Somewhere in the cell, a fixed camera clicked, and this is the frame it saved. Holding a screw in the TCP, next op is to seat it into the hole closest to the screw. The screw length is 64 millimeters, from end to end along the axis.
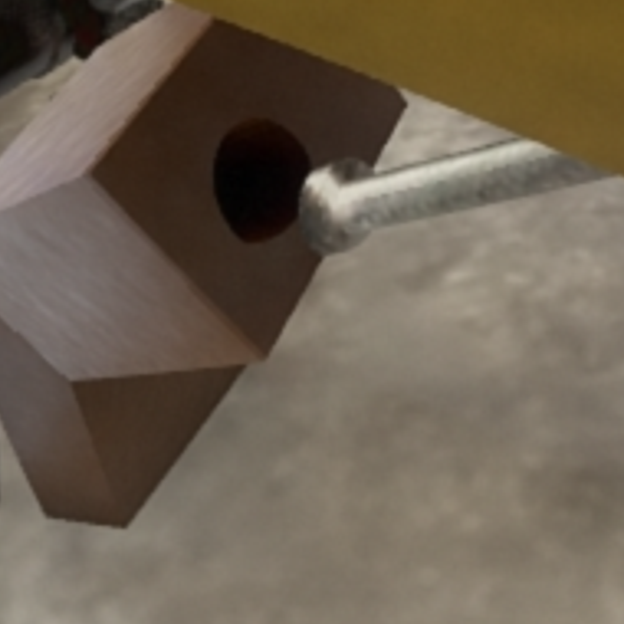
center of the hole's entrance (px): (261, 177)
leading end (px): (327, 207)
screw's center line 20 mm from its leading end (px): (511, 164)
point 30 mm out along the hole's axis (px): (542, 83)
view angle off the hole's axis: 43°
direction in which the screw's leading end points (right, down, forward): [-0.66, 0.20, 0.72]
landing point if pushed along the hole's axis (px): (302, 214)

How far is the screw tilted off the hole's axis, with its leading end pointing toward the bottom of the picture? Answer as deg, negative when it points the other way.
-2

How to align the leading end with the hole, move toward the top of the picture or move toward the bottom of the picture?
up

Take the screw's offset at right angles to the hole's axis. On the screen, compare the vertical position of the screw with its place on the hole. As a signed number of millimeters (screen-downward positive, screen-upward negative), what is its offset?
+4.3 mm

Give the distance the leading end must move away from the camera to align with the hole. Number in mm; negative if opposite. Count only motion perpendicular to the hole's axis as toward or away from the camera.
-3.6

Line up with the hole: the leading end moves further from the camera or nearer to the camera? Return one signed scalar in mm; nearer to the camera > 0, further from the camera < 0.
3.6
